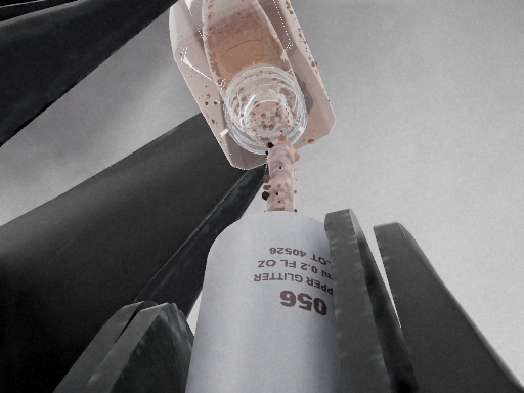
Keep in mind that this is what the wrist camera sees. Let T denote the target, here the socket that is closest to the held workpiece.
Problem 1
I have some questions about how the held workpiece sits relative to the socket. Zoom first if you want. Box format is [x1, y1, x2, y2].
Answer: [180, 80, 430, 330]
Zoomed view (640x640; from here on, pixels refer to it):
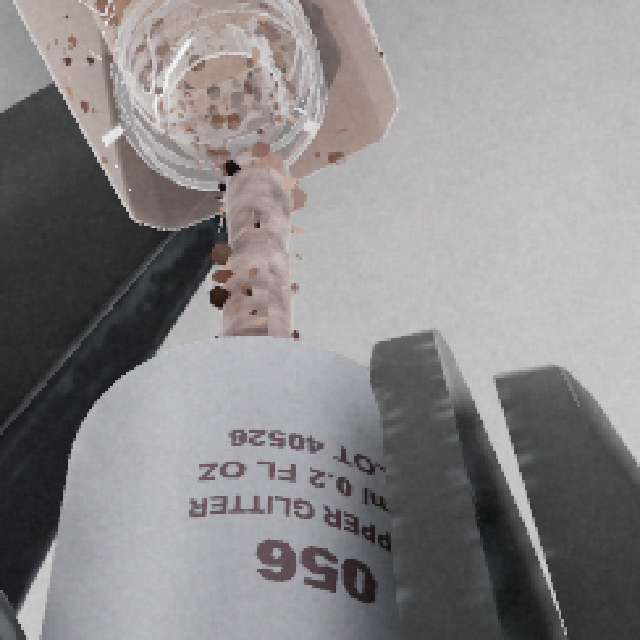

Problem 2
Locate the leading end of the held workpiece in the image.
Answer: (259,164)

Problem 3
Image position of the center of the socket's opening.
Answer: (228,110)

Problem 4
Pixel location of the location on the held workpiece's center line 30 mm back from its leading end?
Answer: (250,564)

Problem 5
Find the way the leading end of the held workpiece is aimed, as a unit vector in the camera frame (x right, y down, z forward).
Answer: [0.04, -0.56, 0.83]

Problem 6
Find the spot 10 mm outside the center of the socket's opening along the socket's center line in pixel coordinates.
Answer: (259,199)

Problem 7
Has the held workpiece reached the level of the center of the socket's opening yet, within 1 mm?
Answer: no

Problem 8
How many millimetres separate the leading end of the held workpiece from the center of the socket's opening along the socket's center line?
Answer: 5.9 mm

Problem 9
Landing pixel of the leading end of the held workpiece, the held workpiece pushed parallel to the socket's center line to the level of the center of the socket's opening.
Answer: (240,114)

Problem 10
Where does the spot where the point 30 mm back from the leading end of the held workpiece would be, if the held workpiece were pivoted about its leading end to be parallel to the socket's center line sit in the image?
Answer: (399,547)

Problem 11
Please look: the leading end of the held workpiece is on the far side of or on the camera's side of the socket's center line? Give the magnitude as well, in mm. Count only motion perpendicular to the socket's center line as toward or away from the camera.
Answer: far side, 0.5 mm

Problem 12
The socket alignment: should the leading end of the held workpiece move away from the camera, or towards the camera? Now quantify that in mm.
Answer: towards, 0.5 mm

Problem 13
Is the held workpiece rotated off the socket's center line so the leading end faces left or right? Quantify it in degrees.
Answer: right, 10°

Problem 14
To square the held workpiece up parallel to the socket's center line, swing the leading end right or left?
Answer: left
